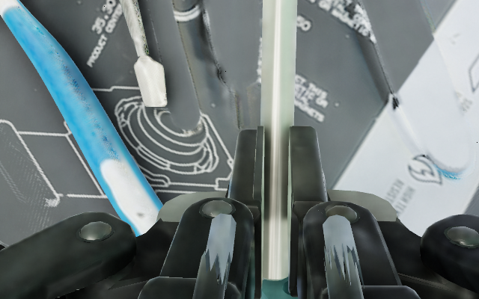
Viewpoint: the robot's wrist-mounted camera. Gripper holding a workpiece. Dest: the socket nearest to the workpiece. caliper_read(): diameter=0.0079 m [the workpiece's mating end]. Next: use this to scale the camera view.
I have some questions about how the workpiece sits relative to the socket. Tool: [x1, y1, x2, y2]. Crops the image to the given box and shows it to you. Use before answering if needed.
[150, 109, 340, 299]
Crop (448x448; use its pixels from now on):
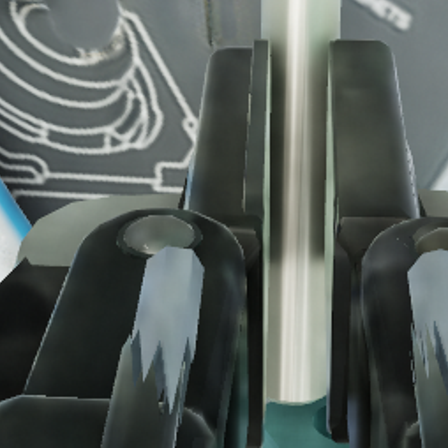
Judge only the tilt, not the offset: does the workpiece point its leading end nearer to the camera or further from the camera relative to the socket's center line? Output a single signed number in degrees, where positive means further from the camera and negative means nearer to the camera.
-6
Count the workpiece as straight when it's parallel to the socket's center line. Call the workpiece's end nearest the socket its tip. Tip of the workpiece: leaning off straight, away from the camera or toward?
Toward
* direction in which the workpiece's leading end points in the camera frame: [-0.01, 0.99, 0.15]
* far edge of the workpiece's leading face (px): [293, 379]
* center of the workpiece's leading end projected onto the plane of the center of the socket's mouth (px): [291, 427]
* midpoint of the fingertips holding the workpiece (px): [297, 133]
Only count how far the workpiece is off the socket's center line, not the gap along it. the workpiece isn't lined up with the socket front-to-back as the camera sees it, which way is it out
forward, toward the camera
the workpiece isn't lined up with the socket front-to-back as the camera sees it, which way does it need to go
back, away from the camera
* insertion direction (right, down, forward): [0.00, 0.97, 0.25]
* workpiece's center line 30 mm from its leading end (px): [298, 112]
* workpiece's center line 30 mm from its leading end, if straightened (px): [297, 118]
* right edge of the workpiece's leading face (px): [329, 395]
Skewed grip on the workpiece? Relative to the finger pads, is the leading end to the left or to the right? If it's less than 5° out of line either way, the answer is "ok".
ok
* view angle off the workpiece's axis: 68°
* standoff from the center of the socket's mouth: 4.0 mm
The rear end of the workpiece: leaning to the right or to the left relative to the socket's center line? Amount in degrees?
0°
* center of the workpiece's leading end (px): [292, 393]
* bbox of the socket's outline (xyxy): [312, 401, 401, 445]
